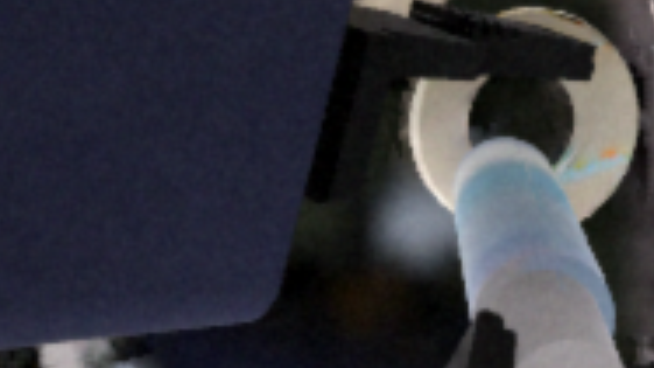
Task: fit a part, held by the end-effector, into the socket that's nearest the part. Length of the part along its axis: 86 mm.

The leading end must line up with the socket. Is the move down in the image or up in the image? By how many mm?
Up, 13.0 mm
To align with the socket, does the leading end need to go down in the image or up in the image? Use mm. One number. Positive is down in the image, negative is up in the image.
-13.0
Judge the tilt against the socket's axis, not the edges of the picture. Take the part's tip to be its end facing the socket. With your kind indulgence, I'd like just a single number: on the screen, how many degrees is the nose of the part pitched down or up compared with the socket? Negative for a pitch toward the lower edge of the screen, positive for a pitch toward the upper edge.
+13°
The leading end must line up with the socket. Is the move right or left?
Right
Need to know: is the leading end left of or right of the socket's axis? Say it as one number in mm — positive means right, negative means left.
-7.0
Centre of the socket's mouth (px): (530, 123)
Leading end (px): (504, 188)
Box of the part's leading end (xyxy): [453, 138, 554, 236]
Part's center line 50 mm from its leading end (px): (533, 286)
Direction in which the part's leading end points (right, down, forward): [-0.16, -0.28, 0.94]
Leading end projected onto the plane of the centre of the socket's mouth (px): (498, 185)
